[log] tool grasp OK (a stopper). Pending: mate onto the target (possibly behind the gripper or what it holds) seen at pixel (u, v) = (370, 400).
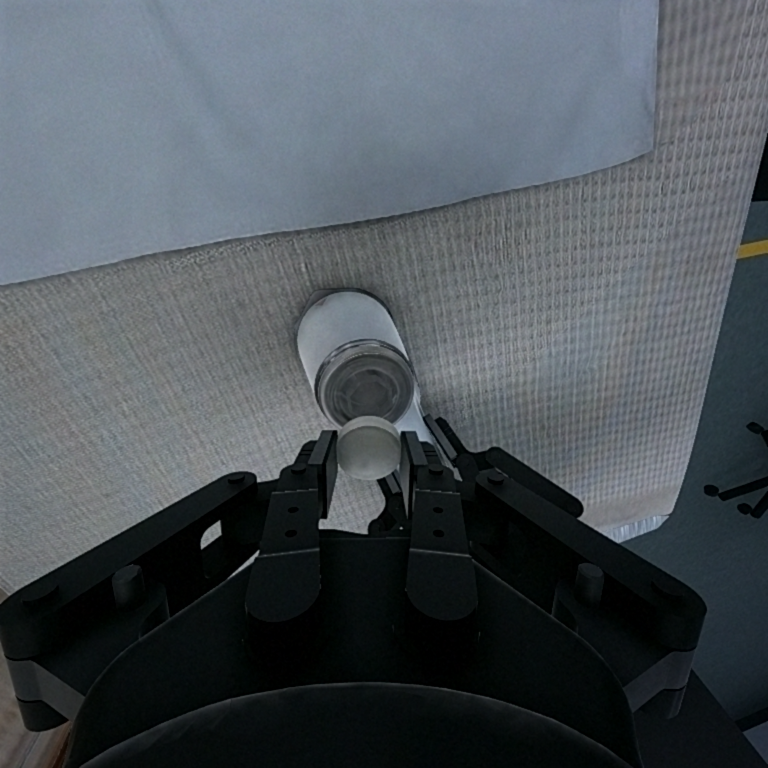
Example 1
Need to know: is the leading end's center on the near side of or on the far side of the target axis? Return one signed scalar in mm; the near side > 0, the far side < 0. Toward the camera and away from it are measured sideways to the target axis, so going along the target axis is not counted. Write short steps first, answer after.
Leading end at (368, 443), target at (370, 400)
Gap along the axis ≈ 22.5 mm
Pushed straight on, it lands at (361, 419)
Its miss has a component of 15.6 px to the far side
Scale that way ≈ 1.66 px/mm
Offset = 15.6 / 1.66 = 9.4 mm
Answer: -9.4
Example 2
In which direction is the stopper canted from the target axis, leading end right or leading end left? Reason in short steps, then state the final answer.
Leading end at (368, 443)
10 mm back along its center line: (368, 456)
If it were straight, that would be at (372, 456)
The difference has a component of 3.8 px left
At about 2.26 px/mm, that's 3.8 / 2.26 = 1.7 mm
Its tail end leans asin(1.7 / 10) = 10° that way, so its leading end points right
Answer: Right
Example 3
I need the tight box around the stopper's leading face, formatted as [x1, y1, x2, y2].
[336, 416, 400, 469]
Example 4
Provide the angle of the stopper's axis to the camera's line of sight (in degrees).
35
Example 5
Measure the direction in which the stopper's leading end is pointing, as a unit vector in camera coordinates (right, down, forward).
[-0.03, -0.42, 0.91]
